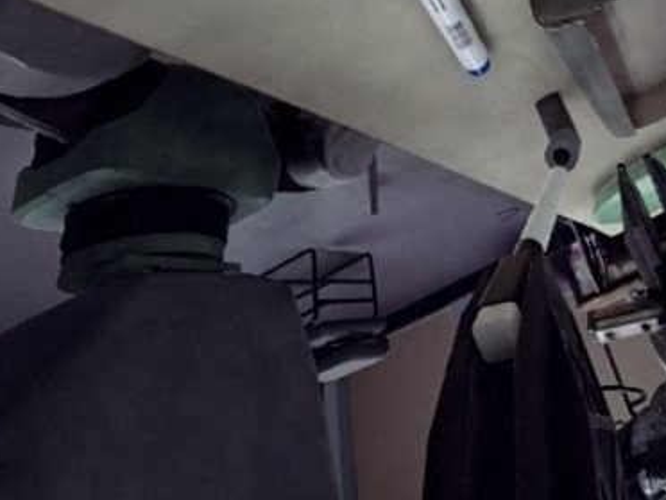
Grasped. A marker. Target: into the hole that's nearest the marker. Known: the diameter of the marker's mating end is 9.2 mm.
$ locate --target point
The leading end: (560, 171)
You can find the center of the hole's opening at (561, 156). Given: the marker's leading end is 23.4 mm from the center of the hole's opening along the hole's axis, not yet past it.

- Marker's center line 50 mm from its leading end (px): (542, 219)
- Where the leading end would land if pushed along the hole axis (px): (564, 158)
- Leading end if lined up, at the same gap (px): (556, 168)

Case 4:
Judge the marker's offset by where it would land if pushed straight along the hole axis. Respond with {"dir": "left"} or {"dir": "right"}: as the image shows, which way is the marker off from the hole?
{"dir": "right"}

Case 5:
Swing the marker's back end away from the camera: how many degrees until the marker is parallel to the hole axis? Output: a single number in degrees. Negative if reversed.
-5

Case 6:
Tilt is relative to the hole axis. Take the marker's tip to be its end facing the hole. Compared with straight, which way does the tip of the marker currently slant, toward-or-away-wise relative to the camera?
Toward the camera

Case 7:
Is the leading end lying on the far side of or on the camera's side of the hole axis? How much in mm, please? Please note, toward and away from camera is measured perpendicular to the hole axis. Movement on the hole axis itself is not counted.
Far side, 0.3 mm
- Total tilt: 5 deg
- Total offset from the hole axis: 2.2 mm
